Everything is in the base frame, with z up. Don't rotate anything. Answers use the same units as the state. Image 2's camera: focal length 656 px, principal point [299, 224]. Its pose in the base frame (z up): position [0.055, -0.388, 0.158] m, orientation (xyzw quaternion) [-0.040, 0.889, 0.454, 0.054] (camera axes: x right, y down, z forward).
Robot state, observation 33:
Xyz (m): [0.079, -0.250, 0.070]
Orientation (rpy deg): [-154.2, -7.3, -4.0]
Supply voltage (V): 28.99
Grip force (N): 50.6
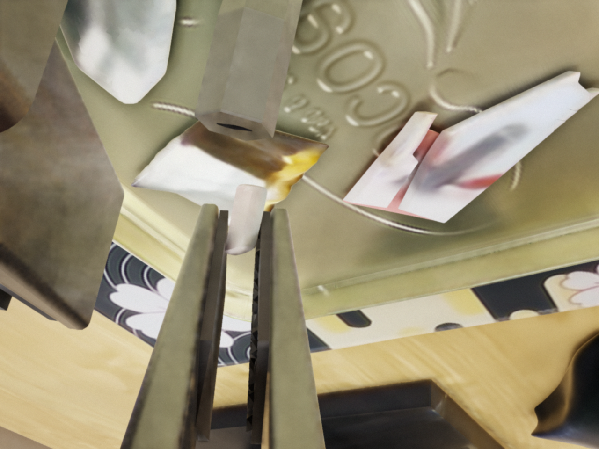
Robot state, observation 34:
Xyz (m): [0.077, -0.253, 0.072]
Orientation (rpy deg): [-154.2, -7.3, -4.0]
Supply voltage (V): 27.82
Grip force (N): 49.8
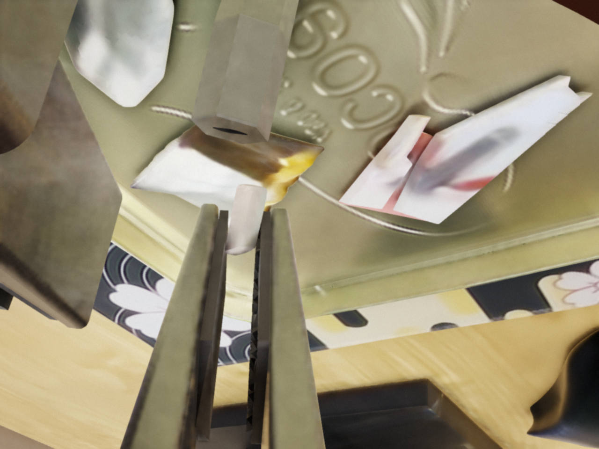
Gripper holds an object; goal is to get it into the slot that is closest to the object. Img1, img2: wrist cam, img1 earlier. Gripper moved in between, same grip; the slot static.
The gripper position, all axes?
[0.077, -0.253, 0.072]

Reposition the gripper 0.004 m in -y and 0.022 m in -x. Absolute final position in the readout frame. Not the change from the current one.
[0.055, -0.257, 0.072]

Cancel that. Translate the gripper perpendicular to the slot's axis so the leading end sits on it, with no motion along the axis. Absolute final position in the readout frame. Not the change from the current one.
[0.085, -0.254, 0.072]

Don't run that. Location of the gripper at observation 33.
[0.079, -0.250, 0.070]
